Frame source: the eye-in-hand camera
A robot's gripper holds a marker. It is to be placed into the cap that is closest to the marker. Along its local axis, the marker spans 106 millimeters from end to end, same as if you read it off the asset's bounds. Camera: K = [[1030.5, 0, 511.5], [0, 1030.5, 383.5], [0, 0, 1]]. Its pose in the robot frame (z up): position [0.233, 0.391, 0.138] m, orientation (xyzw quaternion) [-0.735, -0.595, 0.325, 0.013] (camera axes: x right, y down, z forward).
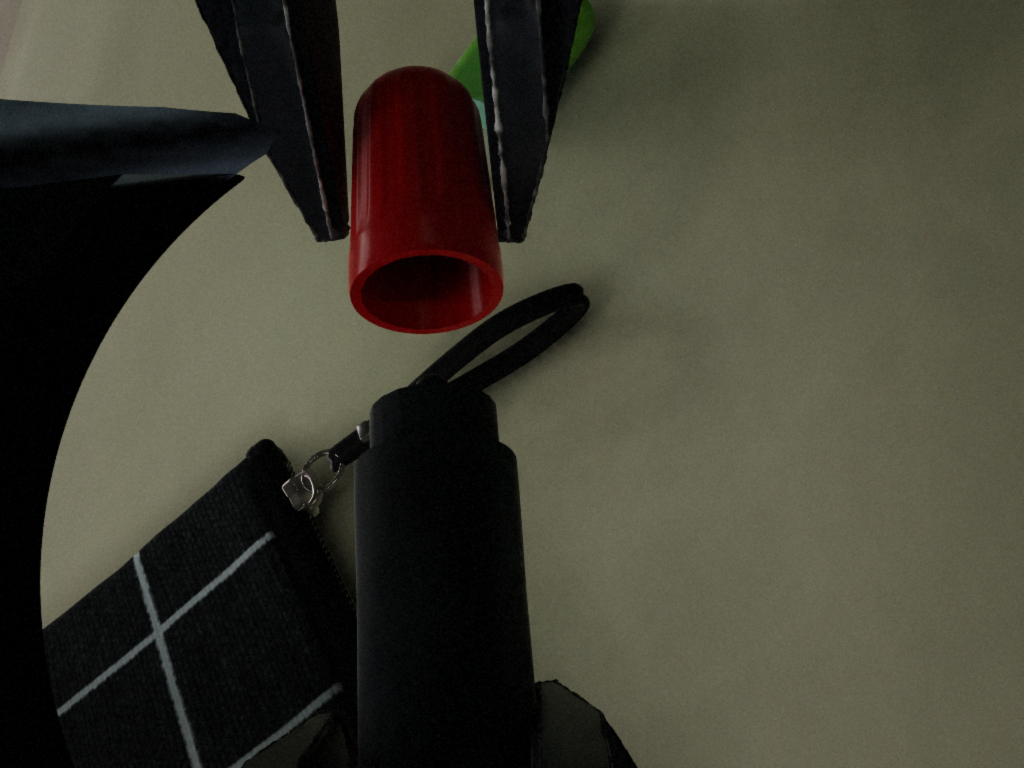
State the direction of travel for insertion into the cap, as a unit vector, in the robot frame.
[-1.00, 0.00, 0.02]

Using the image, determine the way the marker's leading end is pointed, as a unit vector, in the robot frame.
[-1.00, 0.01, 0.02]

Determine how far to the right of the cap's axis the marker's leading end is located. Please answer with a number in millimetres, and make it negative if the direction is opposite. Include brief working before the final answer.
Leading end at (431, 376), cap at (427, 294)
Gap along the axis ≈ 11.0 mm
Pushed straight in, it lands at (427, 301)
Its miss has a component of 0.6 px to the left
Scale that way ≈ 7.91 px/mm
Offset = 0.6 / 7.91 = 0.1 mm
So: -0.1

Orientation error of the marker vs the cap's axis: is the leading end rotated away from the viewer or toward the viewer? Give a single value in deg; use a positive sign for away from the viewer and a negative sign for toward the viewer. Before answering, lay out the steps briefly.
Leading end at (431, 376)
30 mm back along its center line: (443, 617)
If it were straight, that would be at (445, 616)
The difference has a component of 0.4 px away from the viewer
At about 2.64 px/mm, that's 0.4 / 2.64 = 0.2 mm
Its back end leans asin(0.2 / 30) = 0° that way
So: 0

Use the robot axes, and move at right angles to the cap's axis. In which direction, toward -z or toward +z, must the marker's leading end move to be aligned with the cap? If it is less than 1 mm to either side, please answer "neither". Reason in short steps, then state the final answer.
Move to the right ≈ 0.1 mm, along [-0.01, 0.87, -0.50]
Move away from the viewer ≈ -1.6 mm, along [-0.02, -0.50, -0.87]
z: 0.1 × -0.5 + -1.6 × -0.87 = 1.3 mm
So: +z

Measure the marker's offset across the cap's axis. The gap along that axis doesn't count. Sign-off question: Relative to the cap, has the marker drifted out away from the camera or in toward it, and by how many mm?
Out away from the camera, 1.6 mm

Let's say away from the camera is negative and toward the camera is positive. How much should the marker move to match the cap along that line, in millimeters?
+1.6 mm

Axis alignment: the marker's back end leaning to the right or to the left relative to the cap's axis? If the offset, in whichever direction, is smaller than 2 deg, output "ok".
ok

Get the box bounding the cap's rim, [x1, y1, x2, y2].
[361, 255, 492, 329]

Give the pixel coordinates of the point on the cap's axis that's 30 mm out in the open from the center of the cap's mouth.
(440, 516)

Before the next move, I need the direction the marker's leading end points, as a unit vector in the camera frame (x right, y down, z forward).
[-0.08, -0.88, 0.48]

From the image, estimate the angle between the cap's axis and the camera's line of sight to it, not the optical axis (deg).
56 deg
